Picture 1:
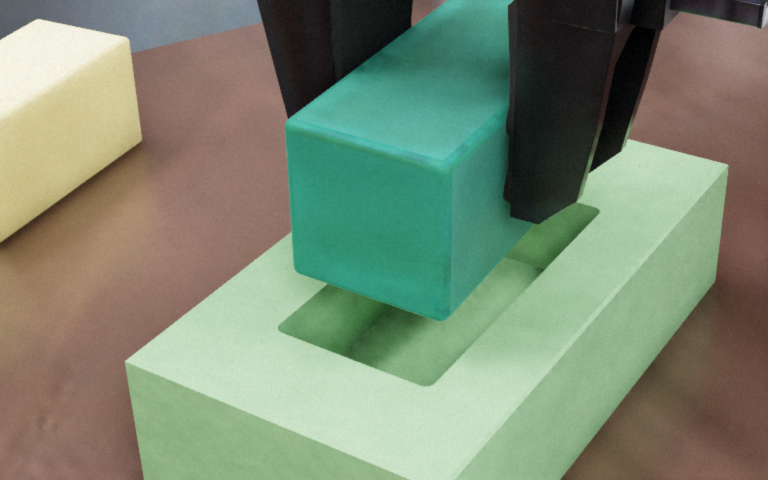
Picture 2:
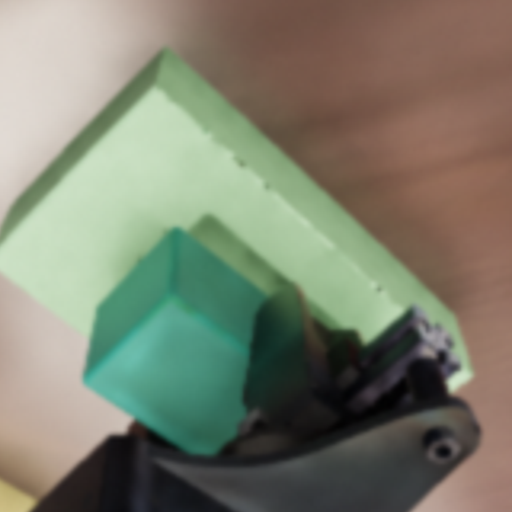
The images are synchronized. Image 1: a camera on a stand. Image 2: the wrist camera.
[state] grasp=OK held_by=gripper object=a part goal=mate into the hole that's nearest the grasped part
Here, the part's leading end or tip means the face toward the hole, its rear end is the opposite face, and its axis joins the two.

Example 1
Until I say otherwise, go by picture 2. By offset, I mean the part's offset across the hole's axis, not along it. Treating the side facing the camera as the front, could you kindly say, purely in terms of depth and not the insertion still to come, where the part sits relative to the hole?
In front of it
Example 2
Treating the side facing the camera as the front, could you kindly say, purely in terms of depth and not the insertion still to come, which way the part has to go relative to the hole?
Toward the back
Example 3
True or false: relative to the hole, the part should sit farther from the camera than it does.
True
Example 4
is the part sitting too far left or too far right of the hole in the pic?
too far left
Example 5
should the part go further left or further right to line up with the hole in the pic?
further right
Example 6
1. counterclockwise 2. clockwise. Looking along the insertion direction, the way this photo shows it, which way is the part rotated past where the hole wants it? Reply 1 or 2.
1
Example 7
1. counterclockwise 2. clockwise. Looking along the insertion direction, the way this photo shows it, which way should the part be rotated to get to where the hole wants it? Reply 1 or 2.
2
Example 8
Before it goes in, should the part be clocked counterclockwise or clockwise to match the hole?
clockwise
